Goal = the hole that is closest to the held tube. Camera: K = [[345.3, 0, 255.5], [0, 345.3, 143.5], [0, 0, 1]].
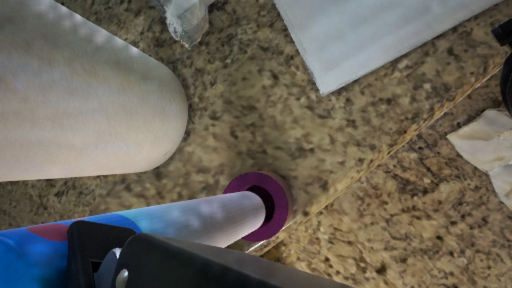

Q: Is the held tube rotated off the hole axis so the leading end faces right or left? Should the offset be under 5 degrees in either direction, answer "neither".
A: neither
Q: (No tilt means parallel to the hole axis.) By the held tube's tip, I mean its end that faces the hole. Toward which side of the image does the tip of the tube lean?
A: Right
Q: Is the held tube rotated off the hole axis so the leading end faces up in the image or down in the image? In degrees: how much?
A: 1 degree down
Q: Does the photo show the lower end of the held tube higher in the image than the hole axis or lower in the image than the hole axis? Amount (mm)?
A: 0.5 mm lower
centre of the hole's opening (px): (253, 206)
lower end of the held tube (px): (246, 211)
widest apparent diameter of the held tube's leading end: 41 px
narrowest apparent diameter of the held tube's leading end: 37 px
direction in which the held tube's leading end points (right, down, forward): [0.28, 0.06, 0.96]
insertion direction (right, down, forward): [0.22, 0.05, 0.97]
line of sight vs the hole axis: 15 degrees
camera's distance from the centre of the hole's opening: 32.8 cm
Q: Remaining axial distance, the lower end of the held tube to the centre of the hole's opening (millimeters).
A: Can't tell exactly from nearly end-on: probably 5 to 39 mm. A side view would settle it.
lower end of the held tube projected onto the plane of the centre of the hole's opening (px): (253, 207)
